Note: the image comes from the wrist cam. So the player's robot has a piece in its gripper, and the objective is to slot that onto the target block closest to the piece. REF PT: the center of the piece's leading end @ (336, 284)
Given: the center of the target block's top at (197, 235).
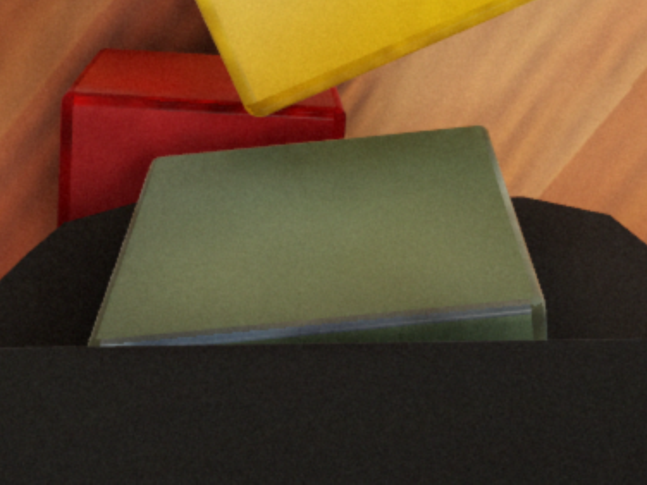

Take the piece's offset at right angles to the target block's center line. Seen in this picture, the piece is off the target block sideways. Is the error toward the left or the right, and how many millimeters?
Toward the right, 13.5 mm
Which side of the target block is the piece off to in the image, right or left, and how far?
Right, 13.5 mm
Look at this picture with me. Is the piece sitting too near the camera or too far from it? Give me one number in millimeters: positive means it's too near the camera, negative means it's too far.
+1.8 mm
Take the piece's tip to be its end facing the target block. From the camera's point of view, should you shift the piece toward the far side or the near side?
The far side
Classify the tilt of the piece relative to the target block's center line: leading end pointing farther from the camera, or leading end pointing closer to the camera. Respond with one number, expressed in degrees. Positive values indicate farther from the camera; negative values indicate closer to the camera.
-10
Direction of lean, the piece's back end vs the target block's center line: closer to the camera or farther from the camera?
farther
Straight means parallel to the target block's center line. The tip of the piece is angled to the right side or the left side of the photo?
It is angled to the right side.
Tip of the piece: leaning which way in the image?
Right
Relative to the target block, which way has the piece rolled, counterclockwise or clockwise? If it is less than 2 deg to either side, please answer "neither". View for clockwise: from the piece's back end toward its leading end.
counterclockwise
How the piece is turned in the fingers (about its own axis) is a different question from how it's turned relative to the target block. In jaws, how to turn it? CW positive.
+6°
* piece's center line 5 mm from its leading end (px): (337, 315)
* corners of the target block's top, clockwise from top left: (59, 92), (348, 109), (328, 370), (50, 358)
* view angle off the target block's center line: 19 deg
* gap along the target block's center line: 19.8 mm
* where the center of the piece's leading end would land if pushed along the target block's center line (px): (324, 217)
